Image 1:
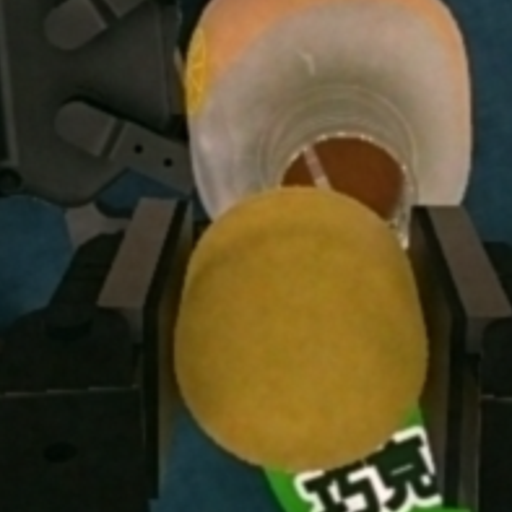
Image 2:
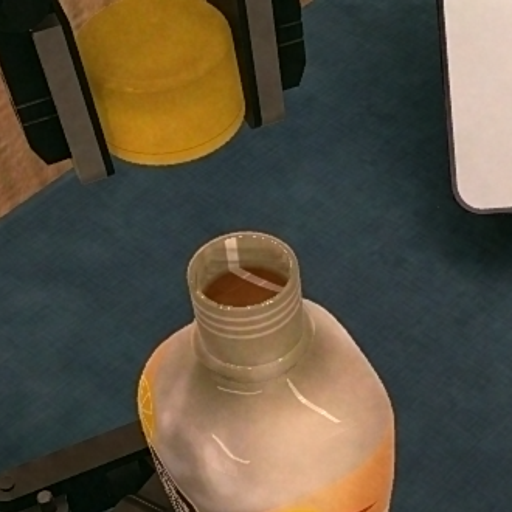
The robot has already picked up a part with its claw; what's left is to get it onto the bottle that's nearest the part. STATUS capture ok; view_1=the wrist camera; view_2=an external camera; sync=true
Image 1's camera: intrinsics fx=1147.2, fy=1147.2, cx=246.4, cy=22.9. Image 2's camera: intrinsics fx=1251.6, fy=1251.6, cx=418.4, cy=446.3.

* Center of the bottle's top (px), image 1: (344, 200)
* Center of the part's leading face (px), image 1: (299, 295)
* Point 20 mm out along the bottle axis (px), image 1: (353, 245)
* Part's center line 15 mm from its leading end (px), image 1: (300, 346)
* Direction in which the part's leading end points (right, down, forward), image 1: [0.04, -0.18, 0.98]
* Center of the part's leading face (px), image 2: (169, 115)
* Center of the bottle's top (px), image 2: (242, 270)
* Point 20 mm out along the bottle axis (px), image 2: (233, 206)
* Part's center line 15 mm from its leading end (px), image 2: (154, 52)
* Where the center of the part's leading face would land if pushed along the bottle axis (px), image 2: (199, 272)
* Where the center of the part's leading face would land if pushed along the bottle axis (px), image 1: (291, 179)
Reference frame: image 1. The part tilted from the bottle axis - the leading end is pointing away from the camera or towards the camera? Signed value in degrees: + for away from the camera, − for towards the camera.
+1.8
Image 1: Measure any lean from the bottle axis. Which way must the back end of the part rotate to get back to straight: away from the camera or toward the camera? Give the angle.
Away from the camera, 1.8°
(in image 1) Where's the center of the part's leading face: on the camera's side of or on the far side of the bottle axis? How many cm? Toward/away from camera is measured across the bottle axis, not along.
Camera's side, 0.49 cm
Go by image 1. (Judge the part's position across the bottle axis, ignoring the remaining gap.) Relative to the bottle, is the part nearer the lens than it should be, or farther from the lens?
Nearer
